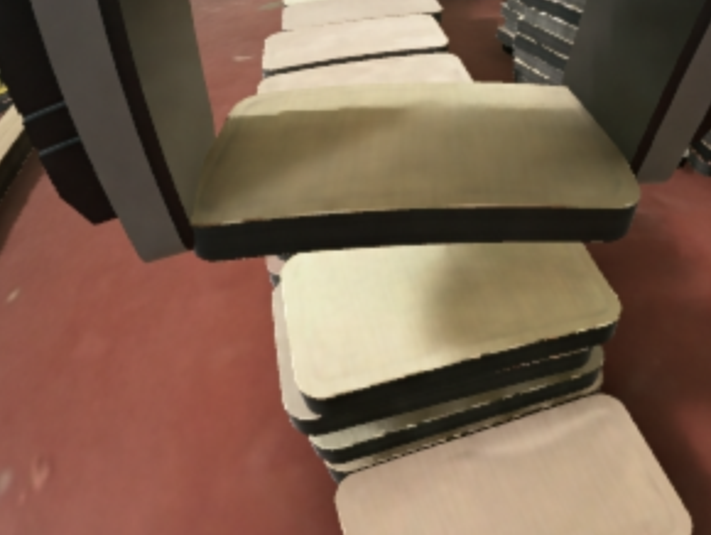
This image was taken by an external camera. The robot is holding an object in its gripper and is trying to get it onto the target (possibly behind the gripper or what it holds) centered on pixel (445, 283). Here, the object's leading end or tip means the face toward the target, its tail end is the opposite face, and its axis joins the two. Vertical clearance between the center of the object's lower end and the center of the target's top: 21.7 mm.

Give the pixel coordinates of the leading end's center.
[411, 168]

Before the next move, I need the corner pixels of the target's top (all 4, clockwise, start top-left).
[277, 257], [556, 201], [633, 319], [298, 407]

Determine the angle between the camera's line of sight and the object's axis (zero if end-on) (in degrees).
57°

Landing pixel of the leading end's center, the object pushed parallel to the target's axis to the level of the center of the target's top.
[415, 296]

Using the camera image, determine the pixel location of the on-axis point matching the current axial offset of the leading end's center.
[448, 156]

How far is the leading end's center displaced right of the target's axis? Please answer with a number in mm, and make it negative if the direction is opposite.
-4.4

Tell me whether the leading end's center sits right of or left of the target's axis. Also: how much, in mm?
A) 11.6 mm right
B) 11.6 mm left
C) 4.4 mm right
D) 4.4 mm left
D

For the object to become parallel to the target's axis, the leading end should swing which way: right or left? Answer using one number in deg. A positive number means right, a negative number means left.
+1

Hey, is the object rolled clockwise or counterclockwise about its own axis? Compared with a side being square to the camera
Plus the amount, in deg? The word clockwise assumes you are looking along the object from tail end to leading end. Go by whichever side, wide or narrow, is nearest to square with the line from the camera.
clockwise, 1°

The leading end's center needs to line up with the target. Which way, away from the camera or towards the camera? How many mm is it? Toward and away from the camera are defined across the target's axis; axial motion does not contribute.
away, 2.5 mm

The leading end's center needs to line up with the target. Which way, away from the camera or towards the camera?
away

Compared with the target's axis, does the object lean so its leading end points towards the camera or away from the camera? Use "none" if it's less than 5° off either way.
none

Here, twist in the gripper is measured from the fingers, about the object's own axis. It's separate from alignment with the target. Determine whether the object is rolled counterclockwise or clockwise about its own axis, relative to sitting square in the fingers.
clockwise

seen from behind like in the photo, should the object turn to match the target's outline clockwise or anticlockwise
anticlockwise
